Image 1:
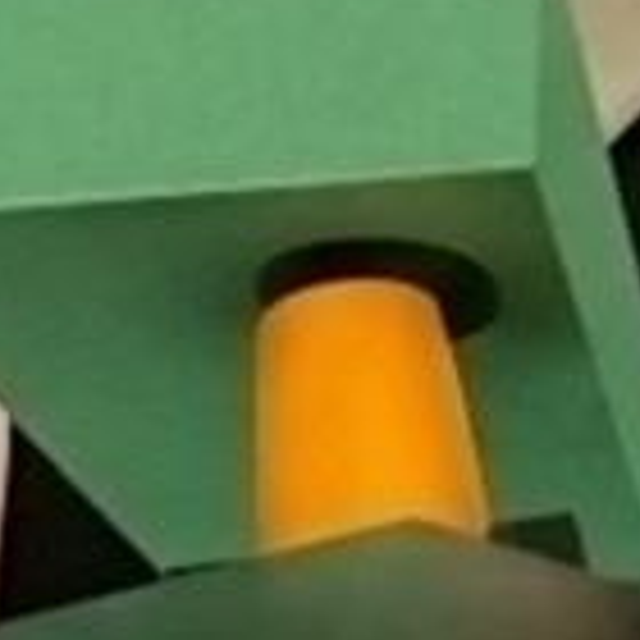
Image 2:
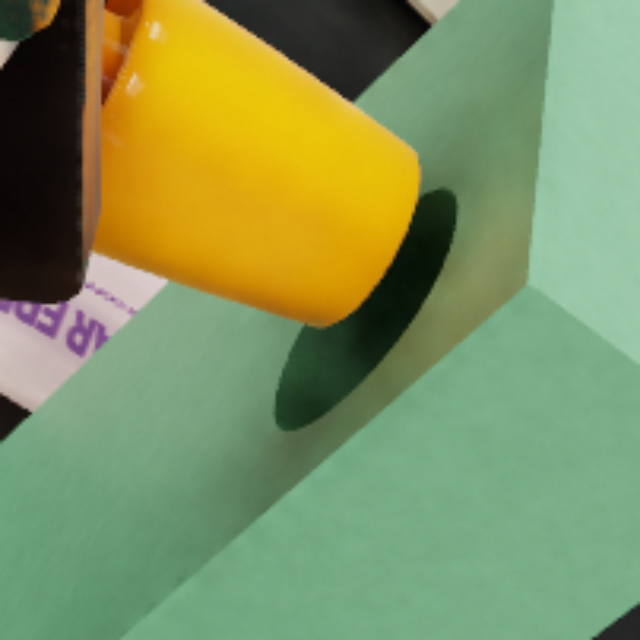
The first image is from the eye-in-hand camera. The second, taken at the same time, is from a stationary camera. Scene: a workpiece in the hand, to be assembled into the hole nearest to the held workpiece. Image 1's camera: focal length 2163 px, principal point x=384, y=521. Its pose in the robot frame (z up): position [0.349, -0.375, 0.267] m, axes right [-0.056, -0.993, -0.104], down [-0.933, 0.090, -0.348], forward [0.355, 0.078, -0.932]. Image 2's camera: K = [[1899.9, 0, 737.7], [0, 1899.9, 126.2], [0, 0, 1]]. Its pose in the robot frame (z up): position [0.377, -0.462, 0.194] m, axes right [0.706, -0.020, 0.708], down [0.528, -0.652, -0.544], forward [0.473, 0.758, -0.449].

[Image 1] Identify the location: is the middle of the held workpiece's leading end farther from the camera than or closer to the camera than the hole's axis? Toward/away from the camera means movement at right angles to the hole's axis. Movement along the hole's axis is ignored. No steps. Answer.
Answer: closer
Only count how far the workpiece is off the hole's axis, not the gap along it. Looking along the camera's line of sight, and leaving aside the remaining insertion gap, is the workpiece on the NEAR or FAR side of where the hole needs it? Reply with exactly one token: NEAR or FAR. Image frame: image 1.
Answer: NEAR
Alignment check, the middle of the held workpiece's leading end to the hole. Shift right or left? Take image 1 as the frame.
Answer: right
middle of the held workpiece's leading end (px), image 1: x=347, y=314
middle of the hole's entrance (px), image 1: x=378, y=296
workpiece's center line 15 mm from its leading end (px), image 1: x=368, y=485
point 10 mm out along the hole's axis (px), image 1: x=374, y=405
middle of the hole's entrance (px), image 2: x=365, y=306
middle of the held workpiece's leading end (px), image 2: x=365, y=237
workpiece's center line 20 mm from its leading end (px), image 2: x=122, y=112
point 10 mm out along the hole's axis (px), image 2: x=257, y=230
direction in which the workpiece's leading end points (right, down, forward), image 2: [0.74, 0.46, 0.48]
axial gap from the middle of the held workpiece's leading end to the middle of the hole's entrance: 3 mm
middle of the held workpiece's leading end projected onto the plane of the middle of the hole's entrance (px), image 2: x=401, y=263
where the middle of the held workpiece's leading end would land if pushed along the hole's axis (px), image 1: x=349, y=277
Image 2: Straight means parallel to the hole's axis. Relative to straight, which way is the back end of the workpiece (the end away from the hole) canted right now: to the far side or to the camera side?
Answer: Camera side
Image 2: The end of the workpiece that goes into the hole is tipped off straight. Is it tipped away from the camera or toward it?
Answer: away
